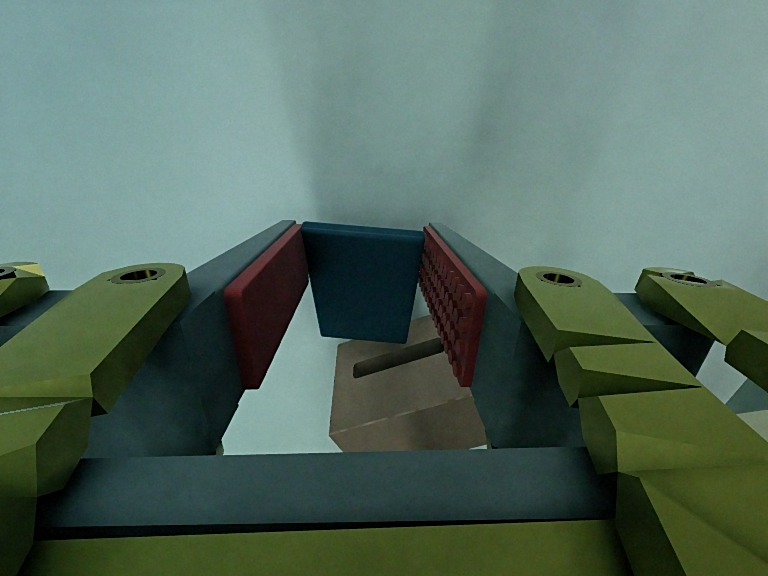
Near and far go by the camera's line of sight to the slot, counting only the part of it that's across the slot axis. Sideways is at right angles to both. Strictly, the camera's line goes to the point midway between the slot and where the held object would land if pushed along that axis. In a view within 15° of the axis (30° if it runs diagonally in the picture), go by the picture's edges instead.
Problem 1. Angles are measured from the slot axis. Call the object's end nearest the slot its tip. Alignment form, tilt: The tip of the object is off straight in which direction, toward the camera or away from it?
The tip is off straight by 22° away from the camera.
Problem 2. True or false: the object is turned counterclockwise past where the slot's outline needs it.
False
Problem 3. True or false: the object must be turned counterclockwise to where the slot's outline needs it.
True
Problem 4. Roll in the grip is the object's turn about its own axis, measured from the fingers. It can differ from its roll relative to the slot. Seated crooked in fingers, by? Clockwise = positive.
+6°
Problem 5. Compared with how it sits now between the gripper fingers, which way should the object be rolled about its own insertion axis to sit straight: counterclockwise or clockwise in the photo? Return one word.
counterclockwise
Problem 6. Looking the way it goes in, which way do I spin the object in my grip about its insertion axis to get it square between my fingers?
Counterclockwise
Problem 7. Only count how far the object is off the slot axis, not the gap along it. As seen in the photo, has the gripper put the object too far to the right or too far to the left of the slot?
It has put it too far to the left.
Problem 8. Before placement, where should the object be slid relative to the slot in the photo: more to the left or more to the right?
It should be slid more to the right.
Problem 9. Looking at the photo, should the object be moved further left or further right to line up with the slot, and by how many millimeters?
Further right, 9.0 mm
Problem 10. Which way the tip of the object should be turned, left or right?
It should be turned to the right.
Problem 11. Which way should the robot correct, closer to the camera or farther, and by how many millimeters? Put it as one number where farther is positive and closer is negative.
-9.5 mm
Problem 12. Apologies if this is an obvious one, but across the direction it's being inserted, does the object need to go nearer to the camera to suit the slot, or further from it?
nearer
